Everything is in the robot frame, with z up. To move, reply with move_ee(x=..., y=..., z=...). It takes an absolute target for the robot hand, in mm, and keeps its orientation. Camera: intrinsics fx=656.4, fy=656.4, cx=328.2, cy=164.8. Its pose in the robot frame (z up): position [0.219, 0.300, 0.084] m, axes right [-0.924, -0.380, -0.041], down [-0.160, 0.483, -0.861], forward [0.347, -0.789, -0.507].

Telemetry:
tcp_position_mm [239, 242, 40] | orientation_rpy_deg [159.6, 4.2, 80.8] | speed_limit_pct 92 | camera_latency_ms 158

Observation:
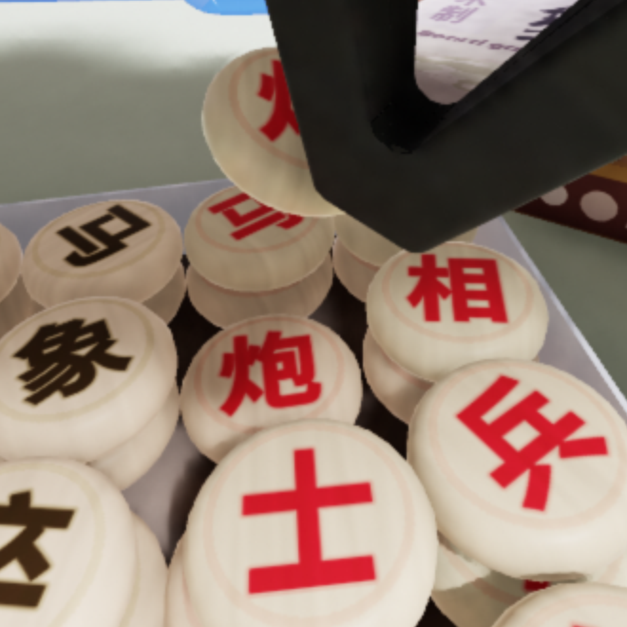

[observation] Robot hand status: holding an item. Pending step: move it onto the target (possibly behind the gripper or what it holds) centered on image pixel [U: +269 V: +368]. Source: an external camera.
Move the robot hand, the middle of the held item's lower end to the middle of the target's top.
move_ee(x=240, y=254, z=9)
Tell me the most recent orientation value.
[159.6, 4.2, 80.8]
